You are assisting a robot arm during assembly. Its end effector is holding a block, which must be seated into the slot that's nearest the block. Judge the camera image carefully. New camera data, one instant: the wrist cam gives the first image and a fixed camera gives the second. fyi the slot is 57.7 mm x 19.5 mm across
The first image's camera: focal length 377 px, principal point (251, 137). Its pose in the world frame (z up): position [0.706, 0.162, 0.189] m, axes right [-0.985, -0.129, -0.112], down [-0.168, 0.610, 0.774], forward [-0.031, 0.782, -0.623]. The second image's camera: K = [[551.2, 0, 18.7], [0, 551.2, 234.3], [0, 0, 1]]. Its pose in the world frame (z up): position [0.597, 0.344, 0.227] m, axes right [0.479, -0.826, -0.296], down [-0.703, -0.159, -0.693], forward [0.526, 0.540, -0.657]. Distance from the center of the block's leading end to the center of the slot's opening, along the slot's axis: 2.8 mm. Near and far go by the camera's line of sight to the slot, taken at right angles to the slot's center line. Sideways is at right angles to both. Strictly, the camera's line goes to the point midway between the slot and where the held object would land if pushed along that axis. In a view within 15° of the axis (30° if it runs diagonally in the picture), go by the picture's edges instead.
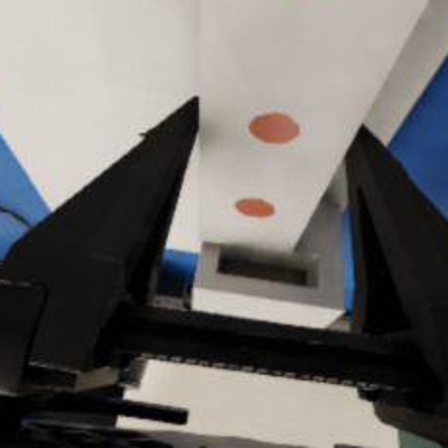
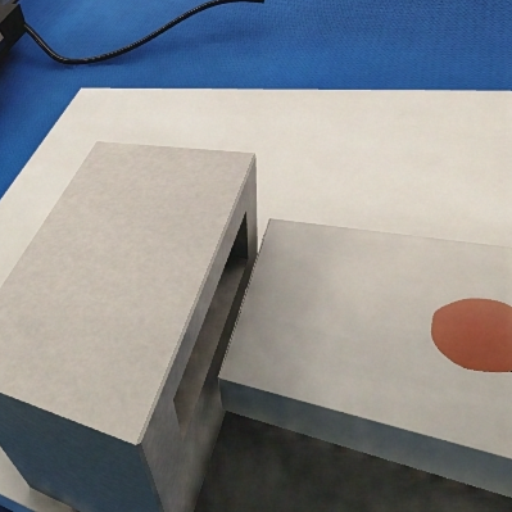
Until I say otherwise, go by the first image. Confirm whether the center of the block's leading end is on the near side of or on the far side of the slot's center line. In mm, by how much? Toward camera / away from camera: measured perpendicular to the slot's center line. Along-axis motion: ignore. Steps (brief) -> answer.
The first image: leading end at (246, 233), slot at (268, 263)
The second image: leading end at (246, 308), slot at (216, 318)
Let g be the gap along the axis, d the offset away from the first image's camera, and s the offset to the right in the first image
s ≈ -18.4 mm
In the first image it looks 8.8 mm out along the axis: 0.37 g + 0.92 d + 0.1 s = 8.8
In the second image it looks 7.0 mm out along the axis: 0.98 g + 0.14 d - 0.15 s = 7.0
Solving: g = 2.8 mm, d = 10.4 mm
Final answer: 10.4 mm to the far side

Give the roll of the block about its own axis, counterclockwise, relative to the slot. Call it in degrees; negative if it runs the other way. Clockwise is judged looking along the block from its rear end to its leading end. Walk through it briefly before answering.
Across its leading end, its midline runs from (200, 227) to (291, 240)
Matched to the slot, that would run from (200, 226) to (291, 240)
So it's rolled about 1° counterclockwise
Final answer: 1

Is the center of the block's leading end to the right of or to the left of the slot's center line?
left

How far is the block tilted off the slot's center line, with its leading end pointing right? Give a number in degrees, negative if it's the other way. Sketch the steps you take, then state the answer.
Leading end at (246, 233)
50 mm back along its center line: (256, 192)
If it were straight, that would be at (258, 191)
The difference has a component of 1.1 px left
At about 2.06 px/mm, that's 1.1 / 2.06 = 0.5 mm
Its rear end leans asin(0.5 / 50) = 1° that way, so its leading end points right
Final answer: 1

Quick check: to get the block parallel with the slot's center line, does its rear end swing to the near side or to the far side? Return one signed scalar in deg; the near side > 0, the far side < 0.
-1

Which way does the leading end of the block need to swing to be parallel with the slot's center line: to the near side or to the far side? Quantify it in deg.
1° to the near side

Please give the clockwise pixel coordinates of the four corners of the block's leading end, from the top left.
(202, 214), (291, 227), (291, 253), (197, 240)

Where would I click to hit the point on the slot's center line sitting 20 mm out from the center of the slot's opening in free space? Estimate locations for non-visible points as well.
(275, 250)

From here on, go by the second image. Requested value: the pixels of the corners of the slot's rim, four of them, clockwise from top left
(246, 209), (248, 258), (182, 442), (173, 400)

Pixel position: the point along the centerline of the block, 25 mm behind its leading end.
(352, 329)

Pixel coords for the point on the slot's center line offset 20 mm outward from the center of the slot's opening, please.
(307, 339)

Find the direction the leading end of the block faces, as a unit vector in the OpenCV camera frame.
[-0.83, -0.14, 0.54]

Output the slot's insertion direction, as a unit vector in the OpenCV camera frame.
[-0.83, -0.16, 0.54]

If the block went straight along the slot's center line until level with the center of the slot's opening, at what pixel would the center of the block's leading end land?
(235, 305)

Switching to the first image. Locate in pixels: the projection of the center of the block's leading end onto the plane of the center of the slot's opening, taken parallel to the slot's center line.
(245, 235)

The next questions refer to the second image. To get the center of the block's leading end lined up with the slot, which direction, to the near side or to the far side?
near side
